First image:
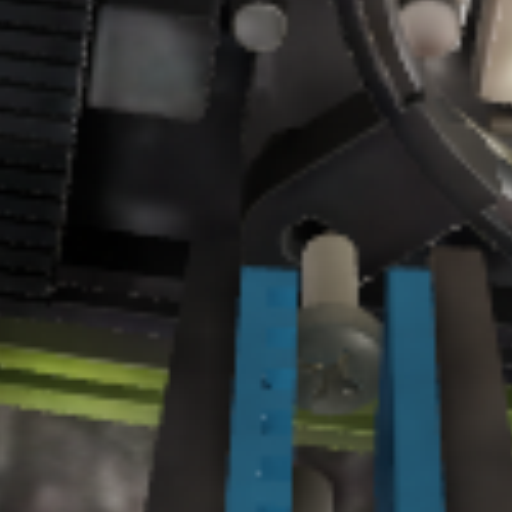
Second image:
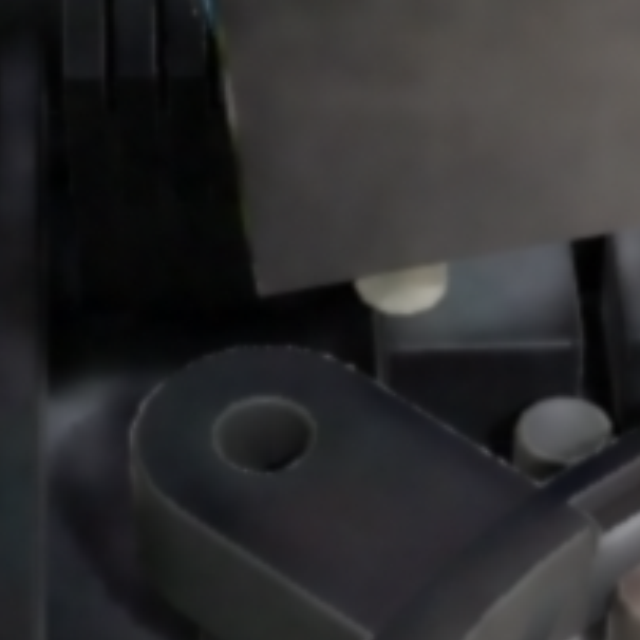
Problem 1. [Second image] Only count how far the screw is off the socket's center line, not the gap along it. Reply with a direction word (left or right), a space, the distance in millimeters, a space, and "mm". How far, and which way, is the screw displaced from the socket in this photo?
right 6.0 mm

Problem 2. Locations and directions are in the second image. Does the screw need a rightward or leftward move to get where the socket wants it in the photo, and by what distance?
Leftward, 6.0 mm

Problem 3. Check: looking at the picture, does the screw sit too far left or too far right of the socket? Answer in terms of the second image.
Too far right
